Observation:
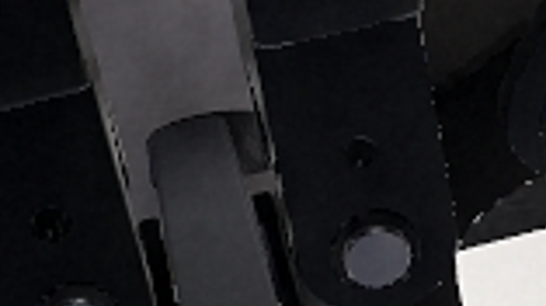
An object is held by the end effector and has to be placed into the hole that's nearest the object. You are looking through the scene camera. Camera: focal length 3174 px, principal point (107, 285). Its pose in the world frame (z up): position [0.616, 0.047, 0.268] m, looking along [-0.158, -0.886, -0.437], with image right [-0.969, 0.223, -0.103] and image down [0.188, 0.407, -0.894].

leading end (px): (187, 130)
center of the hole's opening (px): (210, 147)
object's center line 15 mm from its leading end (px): (203, 200)
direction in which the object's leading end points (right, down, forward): [-0.09, -0.53, 0.84]
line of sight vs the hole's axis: 27°
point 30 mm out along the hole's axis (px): (284, 255)
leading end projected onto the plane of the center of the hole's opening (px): (182, 122)
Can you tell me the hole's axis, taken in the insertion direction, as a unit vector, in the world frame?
[0.00, -1.00, 0.00]
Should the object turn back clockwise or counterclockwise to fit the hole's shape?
clockwise
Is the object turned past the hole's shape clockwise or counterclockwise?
counterclockwise
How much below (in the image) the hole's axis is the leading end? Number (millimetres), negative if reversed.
-3.2
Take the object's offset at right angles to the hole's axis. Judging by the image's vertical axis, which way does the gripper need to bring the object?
Down
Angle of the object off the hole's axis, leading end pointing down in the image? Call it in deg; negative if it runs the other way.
-8
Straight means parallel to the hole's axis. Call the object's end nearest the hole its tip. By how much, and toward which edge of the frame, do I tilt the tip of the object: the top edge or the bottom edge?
8° toward the bottom edge
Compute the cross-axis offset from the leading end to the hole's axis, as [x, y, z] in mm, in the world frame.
[-2.9, 0.0, -3.5]
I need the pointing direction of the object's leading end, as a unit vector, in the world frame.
[-0.14, -0.98, 0.12]
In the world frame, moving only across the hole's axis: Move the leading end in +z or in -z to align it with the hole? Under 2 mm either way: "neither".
-z
